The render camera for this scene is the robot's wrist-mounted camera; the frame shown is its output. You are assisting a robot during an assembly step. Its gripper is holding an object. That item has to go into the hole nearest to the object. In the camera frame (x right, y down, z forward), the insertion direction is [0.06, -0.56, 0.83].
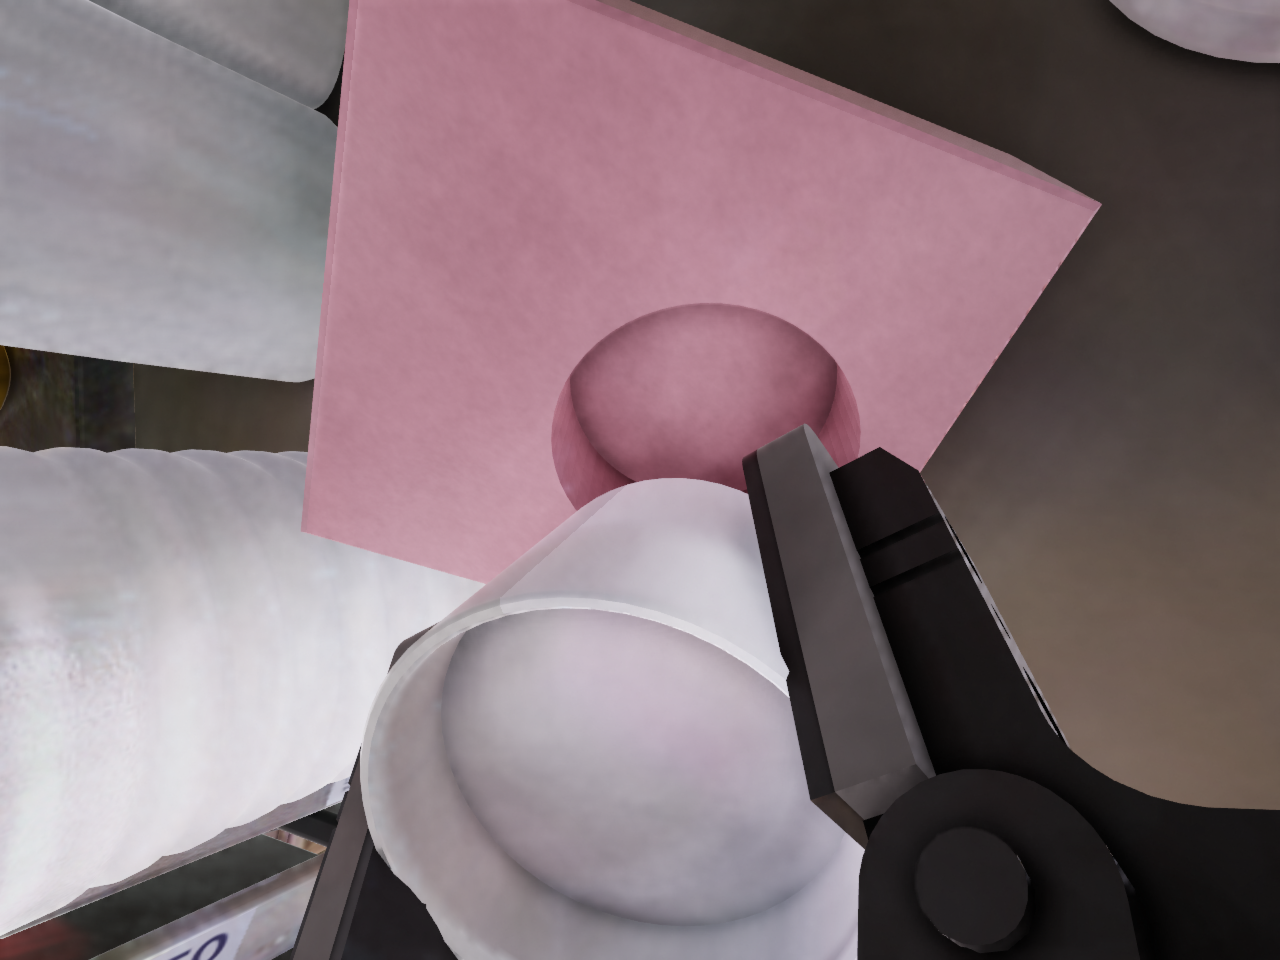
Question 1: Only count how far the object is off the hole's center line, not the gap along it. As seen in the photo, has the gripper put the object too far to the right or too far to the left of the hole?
It has put it too far to the left.
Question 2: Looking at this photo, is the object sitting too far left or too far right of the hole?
It's sitting too far left.
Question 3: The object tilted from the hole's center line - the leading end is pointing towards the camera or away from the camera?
away
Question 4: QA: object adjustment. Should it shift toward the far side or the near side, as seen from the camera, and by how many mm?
Near side, 6.3 mm
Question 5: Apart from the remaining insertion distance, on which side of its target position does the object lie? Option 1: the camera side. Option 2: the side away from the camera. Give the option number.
2
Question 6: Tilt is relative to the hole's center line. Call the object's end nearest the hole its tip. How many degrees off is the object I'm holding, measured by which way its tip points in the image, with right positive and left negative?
10°
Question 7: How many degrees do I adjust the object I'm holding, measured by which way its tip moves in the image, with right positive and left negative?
-10°
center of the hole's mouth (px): (703, 451)
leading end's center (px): (684, 627)
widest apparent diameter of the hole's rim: 309 px
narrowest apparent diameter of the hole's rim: 263 px
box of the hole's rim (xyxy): [551, 303, 859, 568]
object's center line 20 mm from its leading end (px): (647, 726)
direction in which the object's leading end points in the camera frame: [0.24, -0.30, 0.92]
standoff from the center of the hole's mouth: 31.4 mm
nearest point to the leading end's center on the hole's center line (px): (707, 590)
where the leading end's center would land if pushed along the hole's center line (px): (685, 484)
